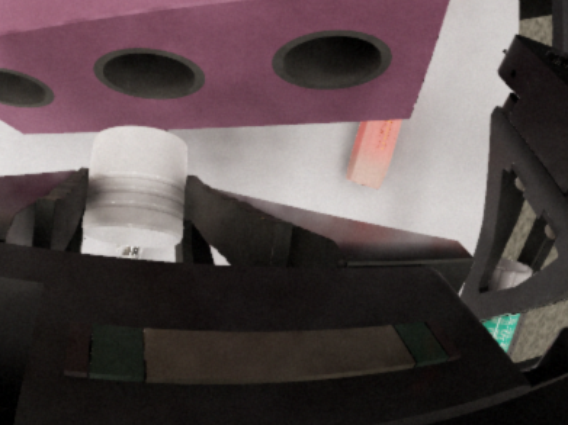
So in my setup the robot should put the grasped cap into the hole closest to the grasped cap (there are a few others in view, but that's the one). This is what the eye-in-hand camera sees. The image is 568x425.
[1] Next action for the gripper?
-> Tilt the grasped cap's back end 5° away from the viewer, pivoting on its leading end. Move the grasped cap 0.8 mm toward the viewer. Then push it straight in.

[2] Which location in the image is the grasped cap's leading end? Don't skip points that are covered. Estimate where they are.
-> [140, 145]

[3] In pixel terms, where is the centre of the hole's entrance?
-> [149, 76]

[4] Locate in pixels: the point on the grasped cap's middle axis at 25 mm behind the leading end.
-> [131, 237]

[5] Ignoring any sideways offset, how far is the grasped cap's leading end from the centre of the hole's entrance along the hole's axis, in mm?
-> 20.5 mm

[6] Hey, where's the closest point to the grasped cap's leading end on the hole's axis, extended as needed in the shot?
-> [141, 145]

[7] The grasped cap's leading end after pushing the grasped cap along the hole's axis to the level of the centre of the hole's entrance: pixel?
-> [148, 77]
